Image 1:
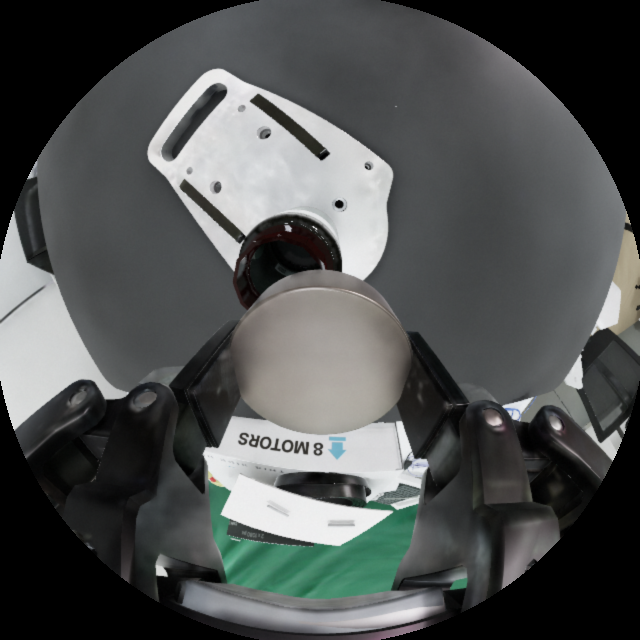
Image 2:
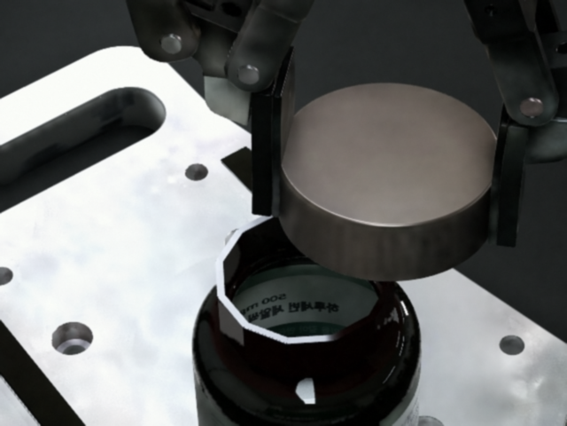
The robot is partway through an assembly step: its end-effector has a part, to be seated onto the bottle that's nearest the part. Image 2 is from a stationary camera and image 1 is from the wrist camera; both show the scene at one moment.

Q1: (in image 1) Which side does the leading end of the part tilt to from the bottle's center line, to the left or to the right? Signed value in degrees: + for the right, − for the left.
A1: 1
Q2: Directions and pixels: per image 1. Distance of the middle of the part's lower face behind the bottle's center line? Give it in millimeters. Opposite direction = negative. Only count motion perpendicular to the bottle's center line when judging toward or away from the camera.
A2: 0.6
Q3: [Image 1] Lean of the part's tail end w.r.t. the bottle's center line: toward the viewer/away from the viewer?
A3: Toward
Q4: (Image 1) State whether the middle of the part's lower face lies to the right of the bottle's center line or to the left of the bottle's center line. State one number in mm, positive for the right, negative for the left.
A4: 23.2
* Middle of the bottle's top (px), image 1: (278, 285)
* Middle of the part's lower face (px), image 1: (321, 346)
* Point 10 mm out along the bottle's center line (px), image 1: (274, 294)
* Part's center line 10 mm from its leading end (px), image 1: (320, 363)
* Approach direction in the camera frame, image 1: [0.05, -0.53, 0.85]
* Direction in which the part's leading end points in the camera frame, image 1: [0.04, -0.43, 0.90]
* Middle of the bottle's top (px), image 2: (304, 272)
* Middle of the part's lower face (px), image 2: (386, 206)
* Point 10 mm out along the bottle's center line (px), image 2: (303, 248)
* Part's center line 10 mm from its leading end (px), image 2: (387, 175)
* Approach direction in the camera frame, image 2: [0.02, 0.67, 0.74]
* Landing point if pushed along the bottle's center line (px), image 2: (384, 300)
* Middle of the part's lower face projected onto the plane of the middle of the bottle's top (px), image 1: (324, 299)
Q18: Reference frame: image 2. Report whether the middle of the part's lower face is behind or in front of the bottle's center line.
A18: In front
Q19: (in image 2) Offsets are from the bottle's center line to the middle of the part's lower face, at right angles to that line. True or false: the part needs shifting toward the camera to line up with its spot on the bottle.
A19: False
